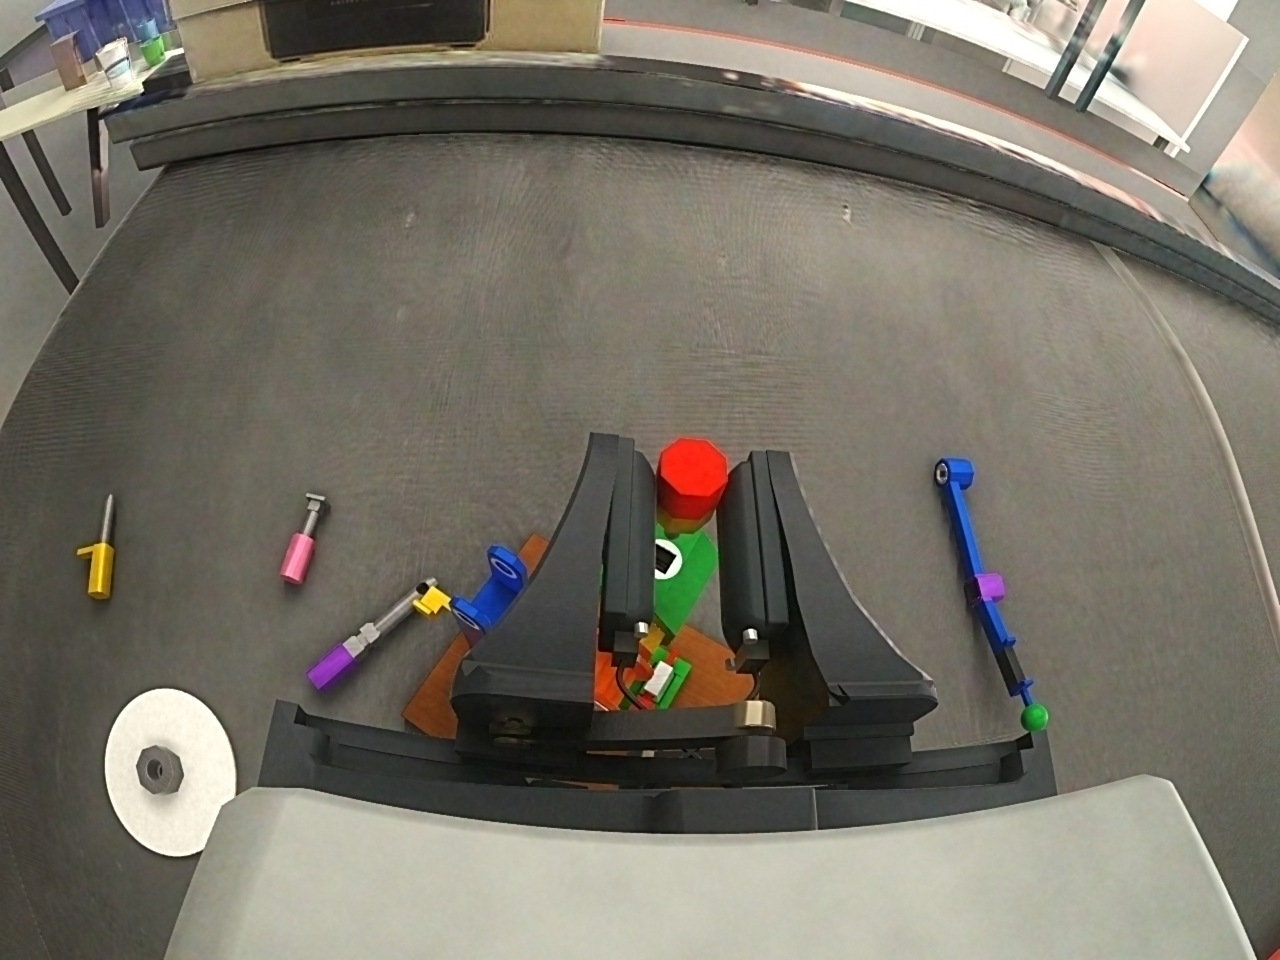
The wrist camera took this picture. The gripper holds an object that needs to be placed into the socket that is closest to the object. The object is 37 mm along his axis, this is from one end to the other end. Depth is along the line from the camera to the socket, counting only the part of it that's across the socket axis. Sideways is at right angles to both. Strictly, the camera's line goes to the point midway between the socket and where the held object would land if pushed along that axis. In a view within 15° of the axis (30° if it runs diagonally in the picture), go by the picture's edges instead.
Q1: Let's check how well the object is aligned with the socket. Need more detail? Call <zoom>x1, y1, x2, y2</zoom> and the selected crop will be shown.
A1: <zoom>590, 440, 730, 580</zoom>
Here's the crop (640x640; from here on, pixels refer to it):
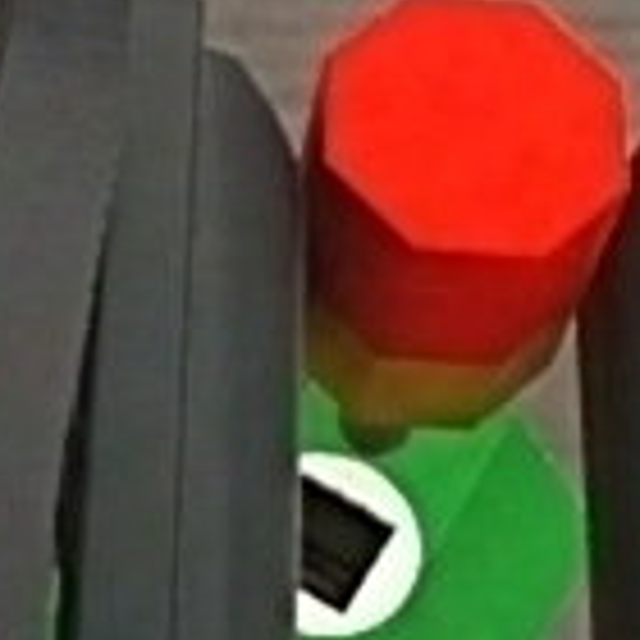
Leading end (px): (370, 433)
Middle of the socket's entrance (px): (323, 543)
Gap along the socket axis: 12 mm
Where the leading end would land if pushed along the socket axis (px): (338, 509)
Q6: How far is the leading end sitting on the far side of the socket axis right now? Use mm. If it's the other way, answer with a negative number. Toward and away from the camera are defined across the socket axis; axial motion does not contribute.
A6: 3
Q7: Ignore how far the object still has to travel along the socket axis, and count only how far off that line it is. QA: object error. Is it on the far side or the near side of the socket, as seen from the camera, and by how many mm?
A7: Far side, 3 mm
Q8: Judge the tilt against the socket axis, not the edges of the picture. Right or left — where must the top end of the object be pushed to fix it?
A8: It must be pushed to the right.
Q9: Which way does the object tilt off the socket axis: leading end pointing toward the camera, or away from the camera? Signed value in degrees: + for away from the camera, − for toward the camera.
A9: -1
